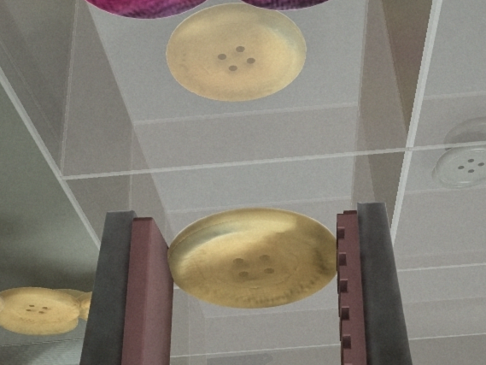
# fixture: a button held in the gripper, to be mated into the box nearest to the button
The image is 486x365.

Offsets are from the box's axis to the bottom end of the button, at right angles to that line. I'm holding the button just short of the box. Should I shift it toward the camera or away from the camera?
I should shift it away from the camera.
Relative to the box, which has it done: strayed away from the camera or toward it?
toward
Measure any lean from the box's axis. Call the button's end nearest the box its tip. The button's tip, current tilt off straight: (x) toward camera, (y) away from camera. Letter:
y
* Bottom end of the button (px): (253, 253)
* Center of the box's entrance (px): (245, 231)
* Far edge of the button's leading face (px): (255, 294)
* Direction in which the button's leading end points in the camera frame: [-0.03, -0.80, 0.60]
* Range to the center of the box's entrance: 14.1 cm
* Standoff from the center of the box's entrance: 8.2 mm
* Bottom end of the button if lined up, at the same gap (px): (247, 271)
